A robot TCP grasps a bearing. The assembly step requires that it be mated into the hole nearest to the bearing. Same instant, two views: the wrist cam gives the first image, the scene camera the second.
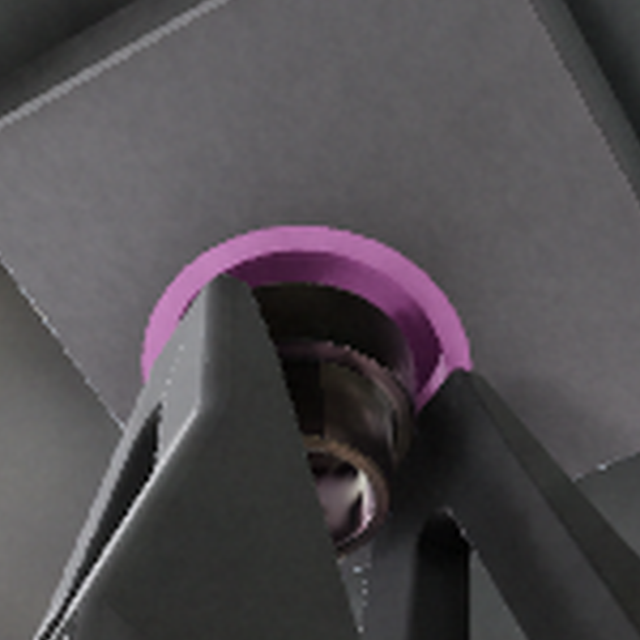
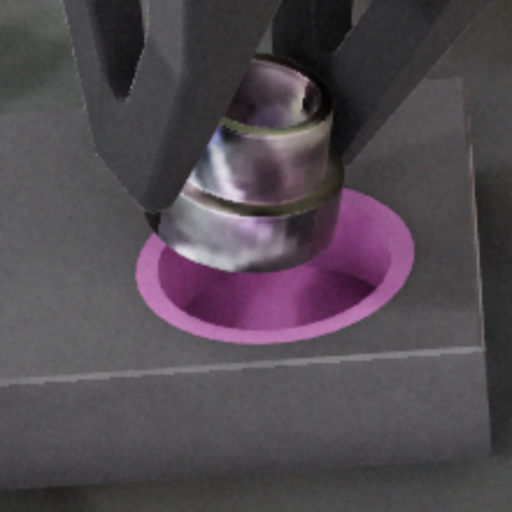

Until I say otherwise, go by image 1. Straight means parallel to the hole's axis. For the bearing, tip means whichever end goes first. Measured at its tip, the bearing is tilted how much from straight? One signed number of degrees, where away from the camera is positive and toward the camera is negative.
-11°
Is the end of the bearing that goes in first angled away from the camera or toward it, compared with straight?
toward
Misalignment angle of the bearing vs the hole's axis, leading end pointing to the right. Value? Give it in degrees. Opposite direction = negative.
-7
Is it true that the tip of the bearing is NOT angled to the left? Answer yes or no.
no
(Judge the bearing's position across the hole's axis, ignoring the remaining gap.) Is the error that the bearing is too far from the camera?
No
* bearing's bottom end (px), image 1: (293, 371)
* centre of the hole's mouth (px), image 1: (305, 375)
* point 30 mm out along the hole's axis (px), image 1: (281, 536)
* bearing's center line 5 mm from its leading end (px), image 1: (294, 404)
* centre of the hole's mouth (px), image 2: (274, 260)
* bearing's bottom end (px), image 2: (239, 216)
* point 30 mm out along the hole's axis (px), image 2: (251, 61)
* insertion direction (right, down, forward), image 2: [0.14, 0.82, 0.55]
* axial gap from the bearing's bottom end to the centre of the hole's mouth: 6.2 mm
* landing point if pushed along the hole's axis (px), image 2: (244, 256)
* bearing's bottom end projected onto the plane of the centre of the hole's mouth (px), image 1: (298, 341)
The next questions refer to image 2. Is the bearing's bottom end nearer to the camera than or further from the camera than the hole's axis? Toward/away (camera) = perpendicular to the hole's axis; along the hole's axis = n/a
further
